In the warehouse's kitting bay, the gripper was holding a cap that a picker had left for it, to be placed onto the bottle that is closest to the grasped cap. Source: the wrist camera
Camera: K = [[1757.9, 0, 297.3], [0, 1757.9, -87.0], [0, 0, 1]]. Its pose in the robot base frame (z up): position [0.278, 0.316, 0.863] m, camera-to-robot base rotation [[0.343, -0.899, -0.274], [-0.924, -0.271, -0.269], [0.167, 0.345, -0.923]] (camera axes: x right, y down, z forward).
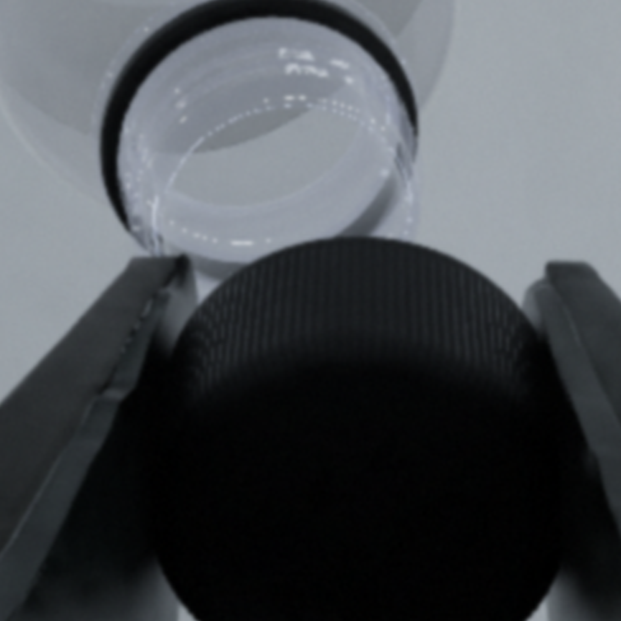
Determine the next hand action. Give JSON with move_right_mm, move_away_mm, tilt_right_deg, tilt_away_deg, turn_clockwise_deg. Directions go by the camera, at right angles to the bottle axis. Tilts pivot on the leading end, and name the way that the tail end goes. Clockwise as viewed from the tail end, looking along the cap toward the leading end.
{"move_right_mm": -1.1, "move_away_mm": -3.0, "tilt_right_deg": 11, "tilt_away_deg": 3, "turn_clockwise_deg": 0}
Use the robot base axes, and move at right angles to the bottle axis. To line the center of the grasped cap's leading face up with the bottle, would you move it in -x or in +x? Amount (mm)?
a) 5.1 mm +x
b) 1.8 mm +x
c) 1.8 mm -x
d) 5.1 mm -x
b
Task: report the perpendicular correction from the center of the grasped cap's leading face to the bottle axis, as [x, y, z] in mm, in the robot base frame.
[1.8, 2.6, 0.0]
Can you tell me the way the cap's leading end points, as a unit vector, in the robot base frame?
[0.07, -0.19, -0.98]
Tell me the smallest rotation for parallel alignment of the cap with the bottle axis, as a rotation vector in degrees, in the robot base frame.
[11, 4, 0]
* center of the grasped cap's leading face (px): (359, 405)
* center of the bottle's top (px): (285, 221)
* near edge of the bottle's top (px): (246, 101)
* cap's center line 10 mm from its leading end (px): (358, 491)
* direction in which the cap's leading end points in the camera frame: [0.04, -0.35, 0.94]
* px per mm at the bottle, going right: 11.4
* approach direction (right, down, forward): [-0.17, -0.35, 0.92]
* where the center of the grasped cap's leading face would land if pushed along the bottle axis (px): (306, 245)
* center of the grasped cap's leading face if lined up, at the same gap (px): (336, 379)
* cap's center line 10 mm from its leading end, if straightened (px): (387, 490)
